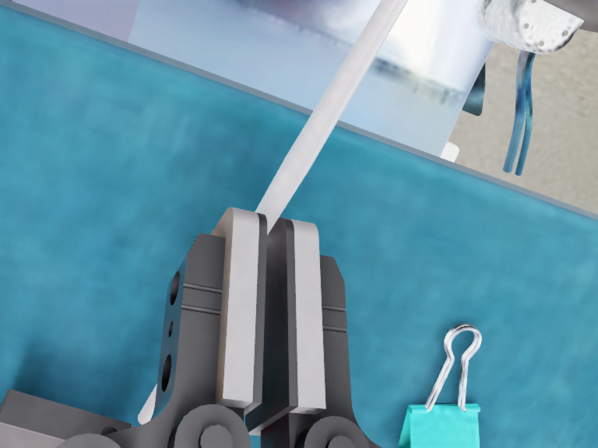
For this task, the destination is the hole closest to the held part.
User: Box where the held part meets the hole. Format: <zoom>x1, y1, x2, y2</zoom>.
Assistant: <zoom>80, 348, 180, 448</zoom>
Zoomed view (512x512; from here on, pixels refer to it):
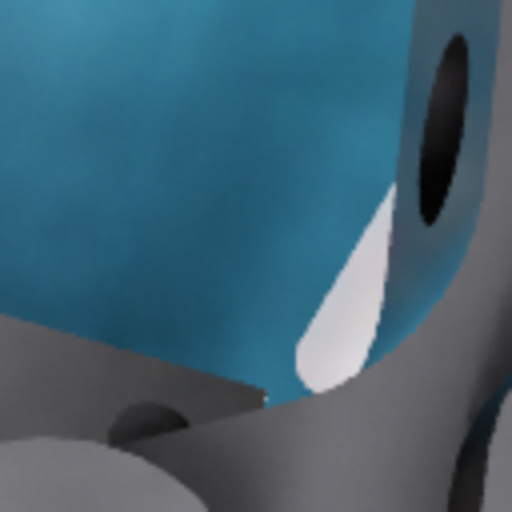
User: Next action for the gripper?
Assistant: Tilt the held part's back end 12° further from the camera, pivoting on its leading end. Shift the held part 7.0 mm to the left. Then push it straight in.
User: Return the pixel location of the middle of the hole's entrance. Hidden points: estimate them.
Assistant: (152, 440)
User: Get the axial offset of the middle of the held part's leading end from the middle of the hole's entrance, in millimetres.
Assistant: 13.7
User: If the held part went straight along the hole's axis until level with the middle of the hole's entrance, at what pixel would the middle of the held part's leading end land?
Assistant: (257, 492)
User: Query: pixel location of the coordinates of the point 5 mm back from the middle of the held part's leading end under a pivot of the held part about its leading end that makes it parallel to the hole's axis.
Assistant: (358, 316)
